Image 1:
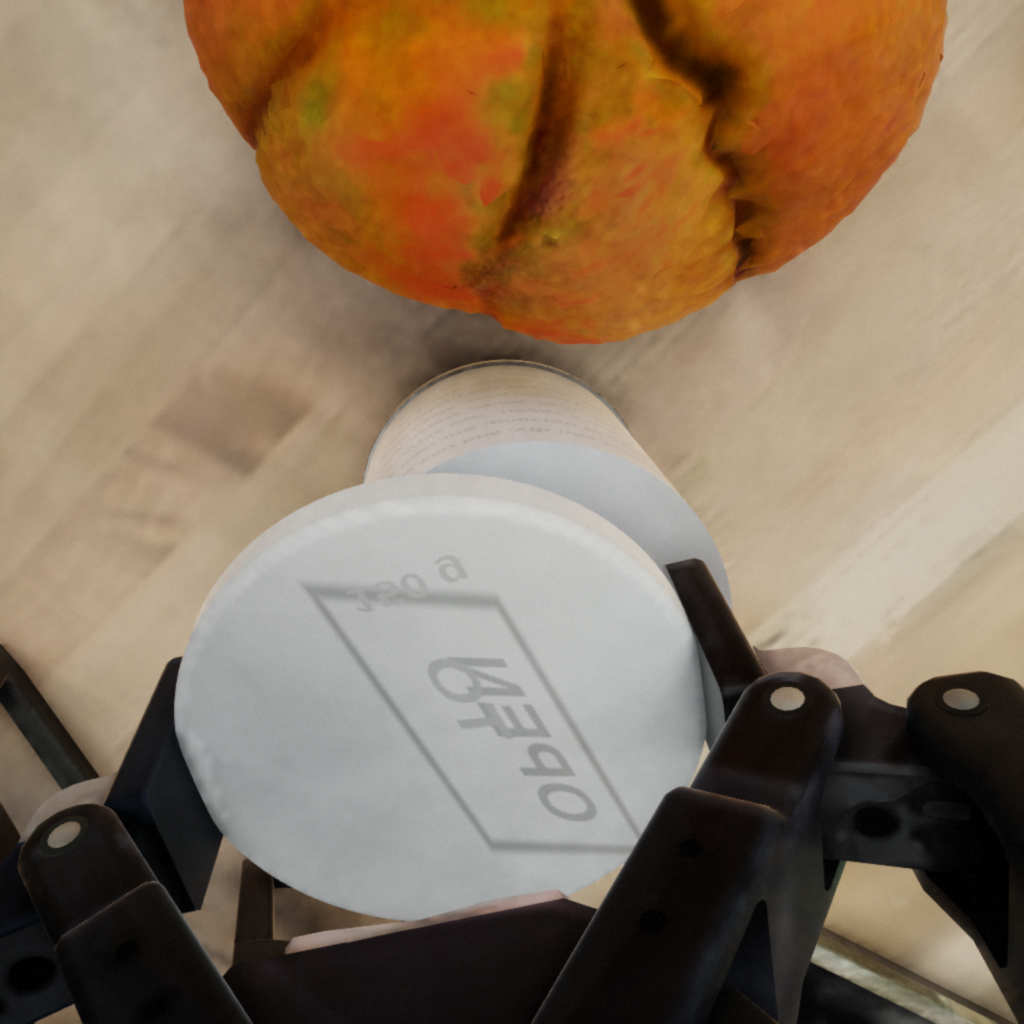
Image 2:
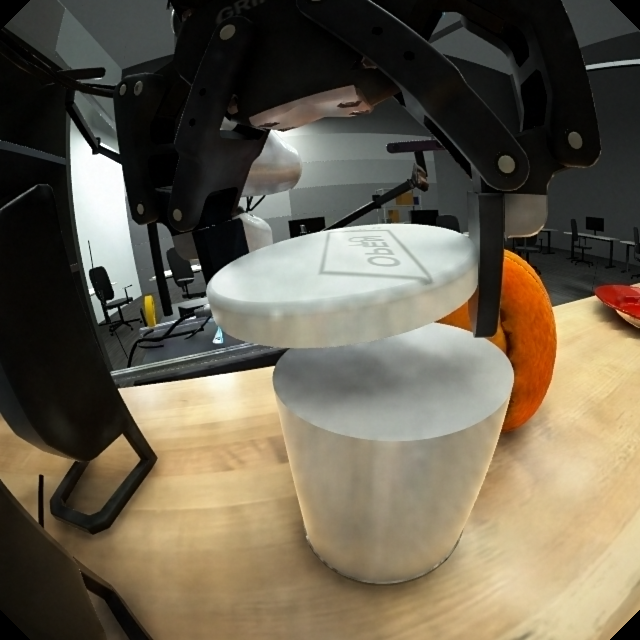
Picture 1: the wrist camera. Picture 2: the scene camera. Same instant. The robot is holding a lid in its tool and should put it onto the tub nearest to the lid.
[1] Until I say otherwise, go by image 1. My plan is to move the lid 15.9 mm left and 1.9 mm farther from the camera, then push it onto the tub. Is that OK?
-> No. That move goes the wrong way. Swing the lid's back end 9° closer to the camera, pivoting on its leading end. Move the lid 15.9 mm right and 1.9 mm farther from the camera. Then guide it straight on.
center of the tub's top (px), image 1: [534, 636]
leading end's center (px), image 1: [445, 702]
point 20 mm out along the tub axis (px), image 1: [544, 689]
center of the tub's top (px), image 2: [393, 359]
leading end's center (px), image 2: [342, 277]
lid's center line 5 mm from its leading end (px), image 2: [339, 261]
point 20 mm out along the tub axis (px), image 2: [392, 295]
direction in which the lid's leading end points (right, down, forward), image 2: [0.18, 0.88, 0.43]
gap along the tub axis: 24.6 mm
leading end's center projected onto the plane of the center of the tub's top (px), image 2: [347, 351]
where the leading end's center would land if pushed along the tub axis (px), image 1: [446, 635]
